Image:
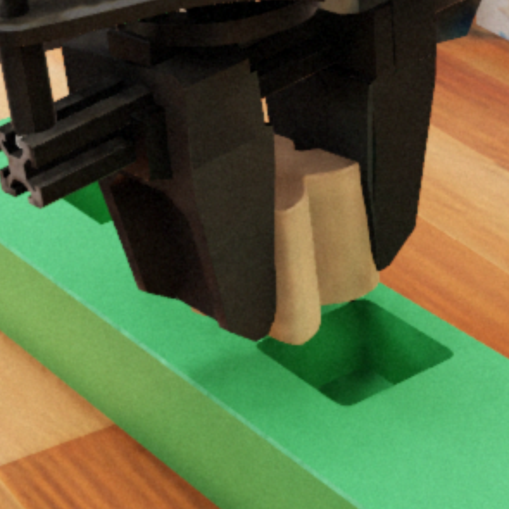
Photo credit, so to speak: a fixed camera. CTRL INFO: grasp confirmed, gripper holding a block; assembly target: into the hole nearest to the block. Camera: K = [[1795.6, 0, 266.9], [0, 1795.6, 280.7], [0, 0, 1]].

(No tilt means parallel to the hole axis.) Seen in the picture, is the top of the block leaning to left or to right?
left
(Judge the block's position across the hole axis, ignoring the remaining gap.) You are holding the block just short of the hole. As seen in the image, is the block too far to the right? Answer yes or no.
No
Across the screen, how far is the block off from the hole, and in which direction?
11.7 mm to the left
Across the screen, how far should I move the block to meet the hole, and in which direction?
11.7 mm to the right
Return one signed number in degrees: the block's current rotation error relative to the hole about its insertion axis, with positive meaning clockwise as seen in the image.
-14
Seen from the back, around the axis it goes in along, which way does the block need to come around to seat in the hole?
Clockwise
